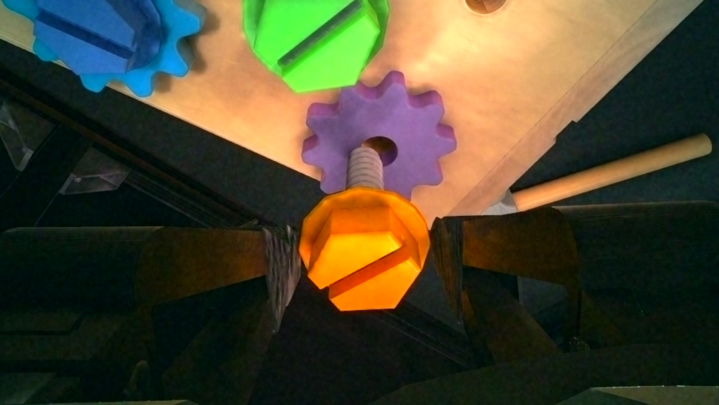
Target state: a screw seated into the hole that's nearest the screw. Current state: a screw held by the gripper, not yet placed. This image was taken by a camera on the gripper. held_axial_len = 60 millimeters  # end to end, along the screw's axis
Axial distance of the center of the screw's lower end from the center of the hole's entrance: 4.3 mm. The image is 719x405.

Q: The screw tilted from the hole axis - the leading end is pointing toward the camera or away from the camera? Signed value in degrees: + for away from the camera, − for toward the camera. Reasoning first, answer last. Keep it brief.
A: If it were straight, the screw would be seen about 37° from end-on
It's seen about 27° from end-on
Its back end leans 37 - 27 = 10° toward the camera, so its leading end points away from the camera
=> 10

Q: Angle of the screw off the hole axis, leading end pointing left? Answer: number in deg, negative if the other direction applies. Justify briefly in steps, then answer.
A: Leading end at (363, 160)
50 mm back along its center line: (362, 248)
If it were straight, that would be at (365, 273)
The difference has a component of 1.8 px left
At about 3.84 px/mm, that's 1.8 / 3.84 = 0.5 mm
Its back end leans asin(0.5 / 50) = 1° that way, so its leading end points right
=> -1

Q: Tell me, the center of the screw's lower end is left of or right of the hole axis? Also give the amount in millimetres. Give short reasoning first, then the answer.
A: Leading end at (363, 160), hole at (378, 152)
Gap along the axis ≈ 4.3 mm
Pushed straight in, it lands at (363, 152)
Its miss has a component of 14.7 px left
Scale that way ≈ 2.87 px/mm
Offset = 14.7 / 2.87 = 5.1 mm
=> Left, 5.1 mm
